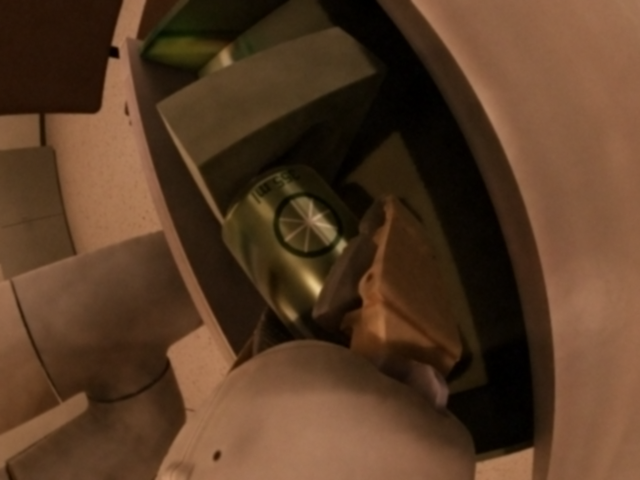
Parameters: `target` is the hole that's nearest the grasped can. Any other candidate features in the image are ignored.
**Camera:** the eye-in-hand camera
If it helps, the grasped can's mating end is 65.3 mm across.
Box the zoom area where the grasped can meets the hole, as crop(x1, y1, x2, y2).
crop(60, 70, 370, 380)
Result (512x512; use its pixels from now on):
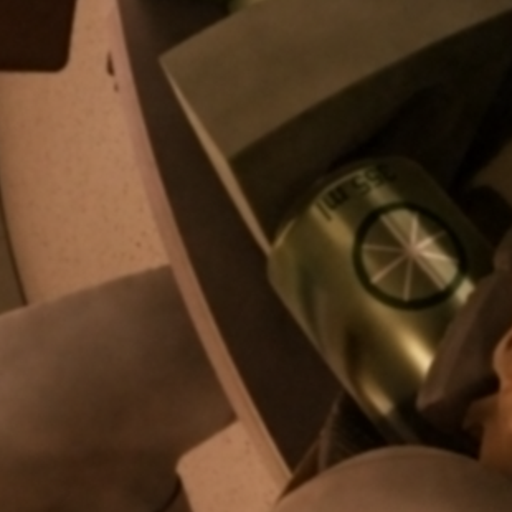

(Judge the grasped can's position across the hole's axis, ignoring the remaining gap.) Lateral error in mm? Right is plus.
-30 mm

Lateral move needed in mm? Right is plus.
30 mm

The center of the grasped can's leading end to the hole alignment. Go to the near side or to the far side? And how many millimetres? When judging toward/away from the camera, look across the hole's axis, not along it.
7 mm to the far side

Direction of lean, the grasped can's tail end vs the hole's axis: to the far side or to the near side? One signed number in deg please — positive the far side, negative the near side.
-6

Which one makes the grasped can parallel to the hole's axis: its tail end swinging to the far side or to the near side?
far side

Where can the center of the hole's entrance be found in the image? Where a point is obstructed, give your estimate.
(393, 151)

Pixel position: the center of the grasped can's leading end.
(333, 209)

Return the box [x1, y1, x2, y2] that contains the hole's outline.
[316, 83, 464, 213]

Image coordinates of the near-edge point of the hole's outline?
(376, 115)

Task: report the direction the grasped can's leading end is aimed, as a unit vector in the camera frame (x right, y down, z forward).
[-0.63, -0.76, 0.18]

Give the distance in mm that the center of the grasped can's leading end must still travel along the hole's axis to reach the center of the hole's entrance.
5 mm

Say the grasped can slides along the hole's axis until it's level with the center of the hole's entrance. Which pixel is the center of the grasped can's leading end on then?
(325, 199)

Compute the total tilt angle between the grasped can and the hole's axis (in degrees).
6
